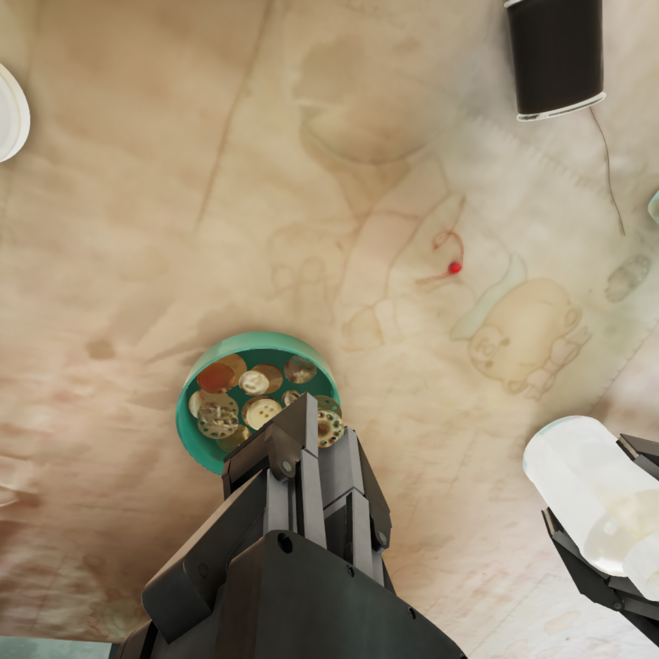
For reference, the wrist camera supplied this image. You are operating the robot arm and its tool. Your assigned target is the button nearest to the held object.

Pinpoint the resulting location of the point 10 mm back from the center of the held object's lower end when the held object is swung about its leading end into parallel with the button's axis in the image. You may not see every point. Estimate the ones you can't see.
(322, 427)
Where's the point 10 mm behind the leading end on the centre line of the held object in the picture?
(320, 427)
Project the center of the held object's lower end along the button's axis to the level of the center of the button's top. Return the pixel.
(309, 369)
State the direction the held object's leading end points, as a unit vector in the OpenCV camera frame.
[-0.03, -0.44, 0.90]
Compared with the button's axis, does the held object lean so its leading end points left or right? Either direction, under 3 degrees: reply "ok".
Right
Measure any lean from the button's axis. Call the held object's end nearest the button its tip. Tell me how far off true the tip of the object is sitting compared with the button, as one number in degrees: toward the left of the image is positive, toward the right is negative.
-7°
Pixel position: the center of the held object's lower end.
(319, 413)
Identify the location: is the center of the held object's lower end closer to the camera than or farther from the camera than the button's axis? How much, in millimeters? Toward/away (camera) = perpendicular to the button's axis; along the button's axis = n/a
1.0 mm farther
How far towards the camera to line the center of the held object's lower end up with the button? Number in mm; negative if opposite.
1.0
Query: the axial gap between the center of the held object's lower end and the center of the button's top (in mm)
39.9
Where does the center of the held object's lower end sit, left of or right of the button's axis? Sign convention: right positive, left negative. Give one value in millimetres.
4.6
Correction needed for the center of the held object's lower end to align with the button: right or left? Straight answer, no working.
Left
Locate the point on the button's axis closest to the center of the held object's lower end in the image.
(309, 414)
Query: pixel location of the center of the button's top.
(300, 370)
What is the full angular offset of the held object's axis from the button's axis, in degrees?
7
